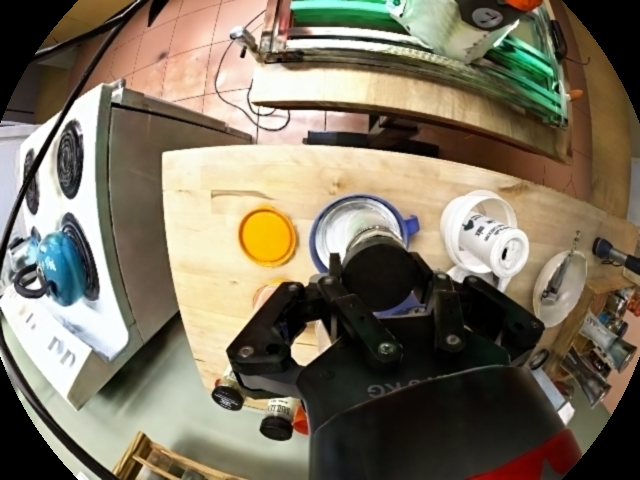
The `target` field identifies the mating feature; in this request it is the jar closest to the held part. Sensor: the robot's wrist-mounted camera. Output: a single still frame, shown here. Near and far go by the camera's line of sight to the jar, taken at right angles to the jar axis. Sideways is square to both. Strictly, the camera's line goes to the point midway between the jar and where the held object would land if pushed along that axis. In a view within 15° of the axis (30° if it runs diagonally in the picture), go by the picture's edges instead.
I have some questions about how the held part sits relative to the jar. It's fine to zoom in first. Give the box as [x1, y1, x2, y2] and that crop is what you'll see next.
[310, 220, 430, 340]
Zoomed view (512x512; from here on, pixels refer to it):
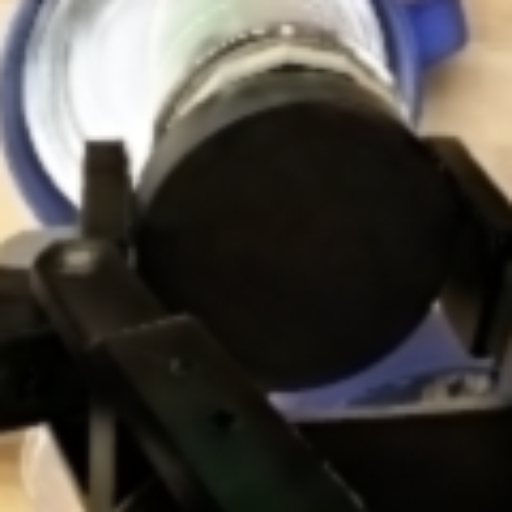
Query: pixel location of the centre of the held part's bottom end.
[285, 221]
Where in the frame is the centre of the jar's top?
[292, 176]
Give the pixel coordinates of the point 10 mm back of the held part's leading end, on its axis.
[297, 249]
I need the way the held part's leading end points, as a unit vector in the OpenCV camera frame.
[0.04, -0.30, 0.95]
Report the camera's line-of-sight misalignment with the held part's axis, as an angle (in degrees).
28°
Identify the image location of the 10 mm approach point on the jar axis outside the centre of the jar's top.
[301, 198]
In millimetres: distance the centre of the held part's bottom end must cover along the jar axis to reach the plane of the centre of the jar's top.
17.4 mm
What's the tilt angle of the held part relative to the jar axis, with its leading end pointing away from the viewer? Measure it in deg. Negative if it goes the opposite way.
-2
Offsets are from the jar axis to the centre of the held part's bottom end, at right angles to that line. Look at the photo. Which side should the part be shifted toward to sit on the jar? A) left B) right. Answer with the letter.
B
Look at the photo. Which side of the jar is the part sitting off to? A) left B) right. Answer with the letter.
A
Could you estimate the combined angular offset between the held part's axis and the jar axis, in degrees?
3°
